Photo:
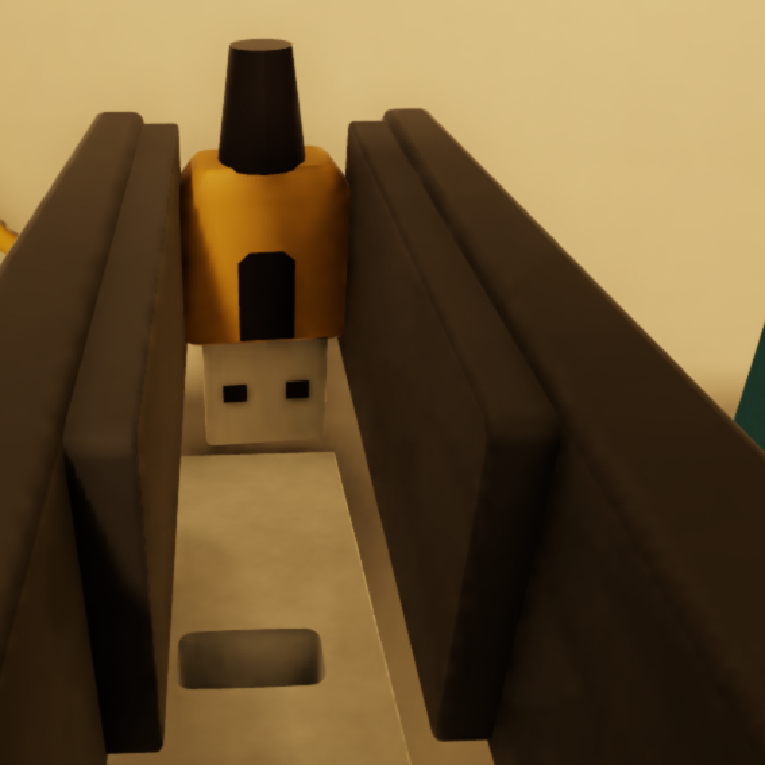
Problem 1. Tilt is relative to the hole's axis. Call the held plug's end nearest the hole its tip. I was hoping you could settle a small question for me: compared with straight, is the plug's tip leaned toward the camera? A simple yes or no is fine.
No
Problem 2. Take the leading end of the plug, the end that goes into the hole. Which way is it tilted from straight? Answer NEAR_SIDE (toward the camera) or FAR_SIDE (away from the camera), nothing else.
FAR_SIDE
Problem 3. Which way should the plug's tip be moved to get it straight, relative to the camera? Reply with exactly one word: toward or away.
toward
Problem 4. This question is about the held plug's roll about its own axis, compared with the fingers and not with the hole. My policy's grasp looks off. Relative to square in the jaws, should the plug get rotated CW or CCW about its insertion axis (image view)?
CW
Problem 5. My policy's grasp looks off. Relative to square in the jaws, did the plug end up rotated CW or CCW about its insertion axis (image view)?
CCW
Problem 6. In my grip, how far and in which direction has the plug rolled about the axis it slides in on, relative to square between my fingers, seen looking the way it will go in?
3° counterclockwise
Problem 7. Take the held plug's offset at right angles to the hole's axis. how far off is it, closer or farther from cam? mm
closer, 4.4 mm
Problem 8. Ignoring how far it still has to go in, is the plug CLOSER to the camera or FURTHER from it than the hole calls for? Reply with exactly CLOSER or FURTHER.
CLOSER
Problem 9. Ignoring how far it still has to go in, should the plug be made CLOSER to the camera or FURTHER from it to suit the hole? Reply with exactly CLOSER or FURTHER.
FURTHER
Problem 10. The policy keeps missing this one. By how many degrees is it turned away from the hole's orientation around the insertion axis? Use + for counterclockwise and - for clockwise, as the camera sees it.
3°
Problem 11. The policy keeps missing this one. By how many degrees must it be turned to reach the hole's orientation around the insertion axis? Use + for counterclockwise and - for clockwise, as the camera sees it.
-3°
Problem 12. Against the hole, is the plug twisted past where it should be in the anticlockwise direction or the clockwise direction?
anticlockwise
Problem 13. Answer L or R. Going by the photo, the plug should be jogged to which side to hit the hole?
L
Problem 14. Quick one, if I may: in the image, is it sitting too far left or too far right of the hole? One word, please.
right
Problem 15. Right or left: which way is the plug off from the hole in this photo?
It's off to the right.
